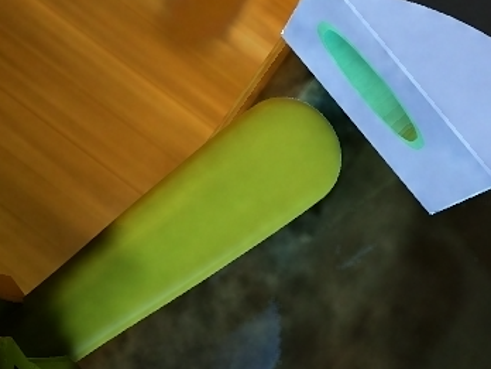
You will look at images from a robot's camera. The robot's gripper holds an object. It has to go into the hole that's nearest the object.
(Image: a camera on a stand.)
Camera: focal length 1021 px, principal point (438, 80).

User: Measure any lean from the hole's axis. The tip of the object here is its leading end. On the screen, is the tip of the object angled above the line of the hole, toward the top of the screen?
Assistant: No
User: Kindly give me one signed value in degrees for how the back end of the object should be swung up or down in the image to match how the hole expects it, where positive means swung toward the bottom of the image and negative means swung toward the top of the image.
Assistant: +2.6°
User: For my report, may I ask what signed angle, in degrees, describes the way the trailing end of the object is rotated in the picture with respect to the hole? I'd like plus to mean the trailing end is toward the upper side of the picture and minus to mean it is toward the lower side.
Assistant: +2.6°
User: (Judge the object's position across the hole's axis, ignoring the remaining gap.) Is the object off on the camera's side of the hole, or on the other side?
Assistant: the other side
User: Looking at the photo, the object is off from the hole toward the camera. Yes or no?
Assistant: No
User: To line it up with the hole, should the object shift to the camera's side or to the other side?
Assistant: the camera's side
